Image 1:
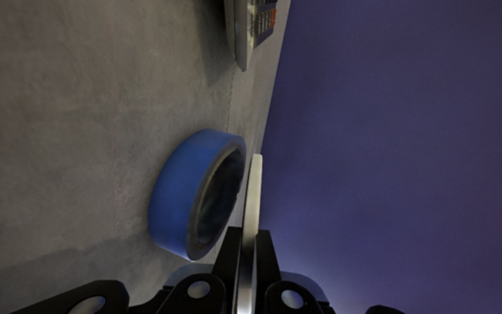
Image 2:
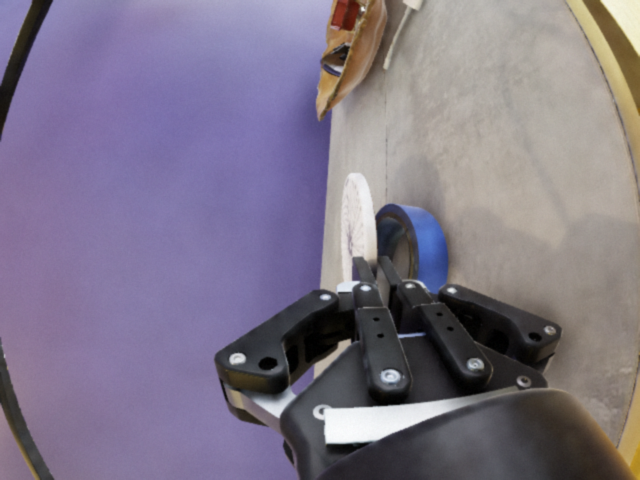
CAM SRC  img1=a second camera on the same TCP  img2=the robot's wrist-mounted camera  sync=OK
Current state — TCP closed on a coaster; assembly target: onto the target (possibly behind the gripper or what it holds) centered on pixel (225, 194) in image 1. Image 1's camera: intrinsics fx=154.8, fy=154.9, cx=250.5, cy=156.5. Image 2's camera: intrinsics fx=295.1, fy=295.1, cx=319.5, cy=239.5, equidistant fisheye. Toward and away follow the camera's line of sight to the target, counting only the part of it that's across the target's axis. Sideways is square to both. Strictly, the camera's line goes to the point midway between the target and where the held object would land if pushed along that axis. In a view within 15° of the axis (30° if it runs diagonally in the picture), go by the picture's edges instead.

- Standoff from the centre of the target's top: 22 mm
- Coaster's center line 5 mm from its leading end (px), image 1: (253, 221)
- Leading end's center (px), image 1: (246, 220)

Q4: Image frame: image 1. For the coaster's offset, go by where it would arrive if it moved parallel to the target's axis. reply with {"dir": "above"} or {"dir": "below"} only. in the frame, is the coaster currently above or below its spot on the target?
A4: {"dir": "below"}
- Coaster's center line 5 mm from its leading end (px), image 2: (354, 245)
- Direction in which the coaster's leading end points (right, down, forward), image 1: [-1.00, -0.08, 0.06]

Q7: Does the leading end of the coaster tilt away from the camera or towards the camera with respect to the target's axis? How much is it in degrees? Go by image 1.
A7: Towards, 5°

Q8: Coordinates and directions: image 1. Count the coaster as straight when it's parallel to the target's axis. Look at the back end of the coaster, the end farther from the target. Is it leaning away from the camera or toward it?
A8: Away
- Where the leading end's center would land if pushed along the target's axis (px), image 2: (387, 248)
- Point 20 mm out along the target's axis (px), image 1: (249, 202)
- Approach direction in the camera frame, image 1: [-0.94, -0.26, 0.21]
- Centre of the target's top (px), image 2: (383, 265)

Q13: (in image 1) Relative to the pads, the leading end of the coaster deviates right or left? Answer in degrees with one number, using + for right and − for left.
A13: -88
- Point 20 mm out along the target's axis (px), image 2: (359, 263)
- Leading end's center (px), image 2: (360, 245)
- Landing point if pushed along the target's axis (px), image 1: (221, 211)

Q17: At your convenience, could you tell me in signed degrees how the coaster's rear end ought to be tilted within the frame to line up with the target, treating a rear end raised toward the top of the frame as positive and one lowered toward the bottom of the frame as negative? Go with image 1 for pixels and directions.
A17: -13°

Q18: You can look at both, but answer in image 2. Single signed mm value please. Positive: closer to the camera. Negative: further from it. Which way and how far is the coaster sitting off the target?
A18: 4

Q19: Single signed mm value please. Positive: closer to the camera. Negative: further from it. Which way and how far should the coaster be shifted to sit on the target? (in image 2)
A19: -4
